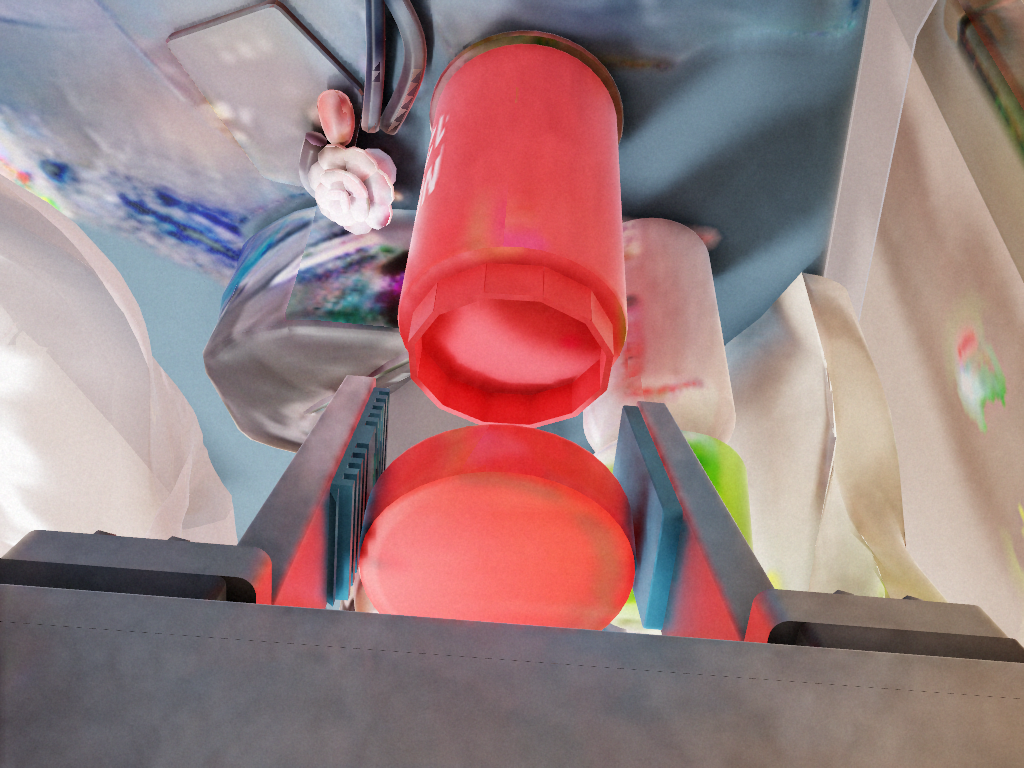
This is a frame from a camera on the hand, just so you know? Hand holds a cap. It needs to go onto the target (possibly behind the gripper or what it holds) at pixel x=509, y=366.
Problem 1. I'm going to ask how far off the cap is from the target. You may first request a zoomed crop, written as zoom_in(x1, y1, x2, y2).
zoom_in(310, 170, 780, 640)
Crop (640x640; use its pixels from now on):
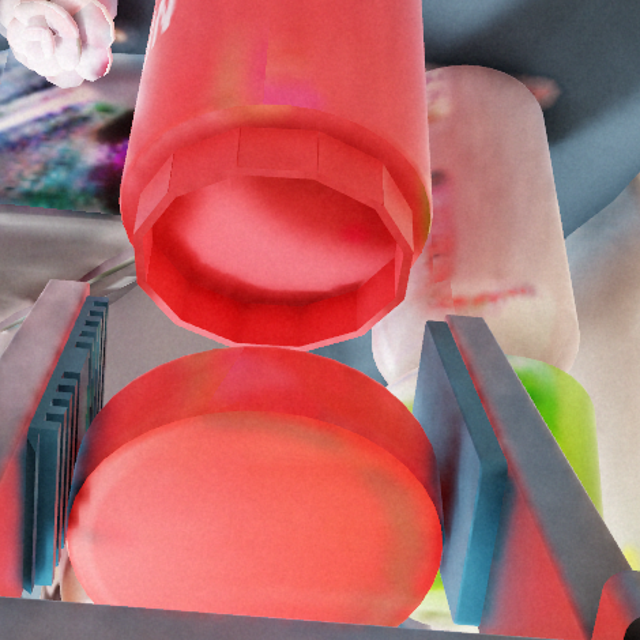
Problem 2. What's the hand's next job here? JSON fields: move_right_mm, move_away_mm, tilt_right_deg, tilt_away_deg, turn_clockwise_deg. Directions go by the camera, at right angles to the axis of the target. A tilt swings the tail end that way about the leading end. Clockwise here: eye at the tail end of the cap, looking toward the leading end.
{"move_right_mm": 0.0, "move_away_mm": -5.0, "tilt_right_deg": -1, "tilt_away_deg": 15, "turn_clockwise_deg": 0}
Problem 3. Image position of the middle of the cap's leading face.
(257, 484)
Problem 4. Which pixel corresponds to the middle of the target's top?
(272, 268)
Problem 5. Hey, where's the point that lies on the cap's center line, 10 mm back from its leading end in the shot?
(254, 542)
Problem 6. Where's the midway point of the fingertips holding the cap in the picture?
(261, 370)
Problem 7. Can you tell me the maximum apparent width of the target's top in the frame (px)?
279 px
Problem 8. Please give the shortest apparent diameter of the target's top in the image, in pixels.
182 px
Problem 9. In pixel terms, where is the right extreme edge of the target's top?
(412, 277)
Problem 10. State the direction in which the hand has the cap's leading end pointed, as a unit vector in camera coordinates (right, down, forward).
[0.02, -0.58, 0.82]
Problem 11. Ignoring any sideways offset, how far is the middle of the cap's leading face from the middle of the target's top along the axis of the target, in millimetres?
33.3 mm
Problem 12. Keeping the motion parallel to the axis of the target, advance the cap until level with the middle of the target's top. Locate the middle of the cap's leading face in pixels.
(270, 289)
